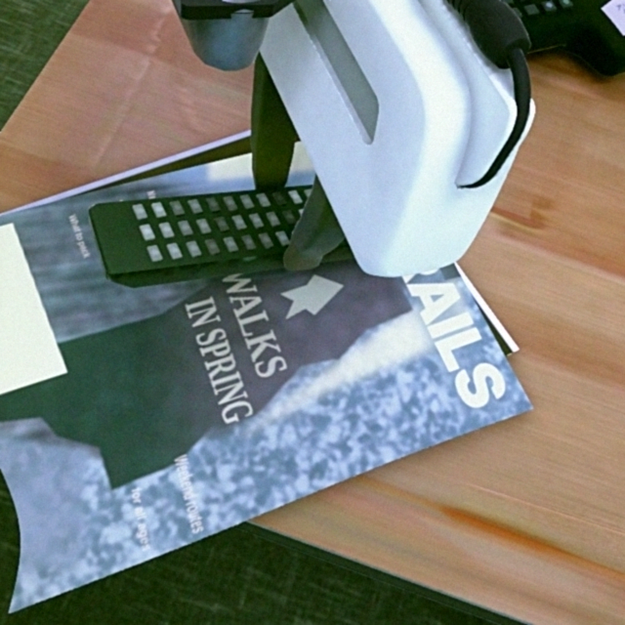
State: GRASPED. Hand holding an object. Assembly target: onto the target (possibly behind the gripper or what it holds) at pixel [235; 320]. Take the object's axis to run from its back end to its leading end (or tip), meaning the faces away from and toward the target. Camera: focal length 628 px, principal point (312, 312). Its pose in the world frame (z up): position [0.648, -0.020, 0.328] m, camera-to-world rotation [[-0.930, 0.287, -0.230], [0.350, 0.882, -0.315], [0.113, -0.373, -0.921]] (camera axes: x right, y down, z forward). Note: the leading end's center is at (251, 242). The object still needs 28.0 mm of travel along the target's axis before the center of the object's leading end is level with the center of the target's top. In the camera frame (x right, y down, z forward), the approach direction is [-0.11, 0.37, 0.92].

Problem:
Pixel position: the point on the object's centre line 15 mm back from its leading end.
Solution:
(257, 225)

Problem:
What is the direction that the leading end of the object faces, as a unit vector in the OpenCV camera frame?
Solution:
[-0.28, 0.52, 0.81]

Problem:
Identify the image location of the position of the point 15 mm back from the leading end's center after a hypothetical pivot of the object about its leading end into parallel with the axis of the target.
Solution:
(252, 229)

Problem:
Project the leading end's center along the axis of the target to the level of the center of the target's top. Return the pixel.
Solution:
(250, 265)

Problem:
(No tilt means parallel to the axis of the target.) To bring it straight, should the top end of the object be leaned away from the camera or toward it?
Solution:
Lean it 10.4 degrees toward the camera.

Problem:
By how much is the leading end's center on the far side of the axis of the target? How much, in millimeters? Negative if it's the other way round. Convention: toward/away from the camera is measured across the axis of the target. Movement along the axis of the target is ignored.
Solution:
35.4

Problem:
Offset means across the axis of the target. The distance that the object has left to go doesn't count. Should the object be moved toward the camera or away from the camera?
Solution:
toward the camera

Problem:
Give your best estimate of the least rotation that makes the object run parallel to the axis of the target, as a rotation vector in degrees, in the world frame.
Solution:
[-6, 13, 0]

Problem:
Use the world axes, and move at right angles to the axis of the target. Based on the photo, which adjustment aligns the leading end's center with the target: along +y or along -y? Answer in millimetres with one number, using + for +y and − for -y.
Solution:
30.8

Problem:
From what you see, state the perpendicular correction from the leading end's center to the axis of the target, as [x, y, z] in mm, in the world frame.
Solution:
[19.0, 30.8, 0.0]

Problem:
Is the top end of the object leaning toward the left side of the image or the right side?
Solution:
Right side

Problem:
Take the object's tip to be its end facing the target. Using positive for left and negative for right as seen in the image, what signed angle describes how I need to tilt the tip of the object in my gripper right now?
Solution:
-9.8°

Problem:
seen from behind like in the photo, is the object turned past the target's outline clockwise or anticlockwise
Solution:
clockwise
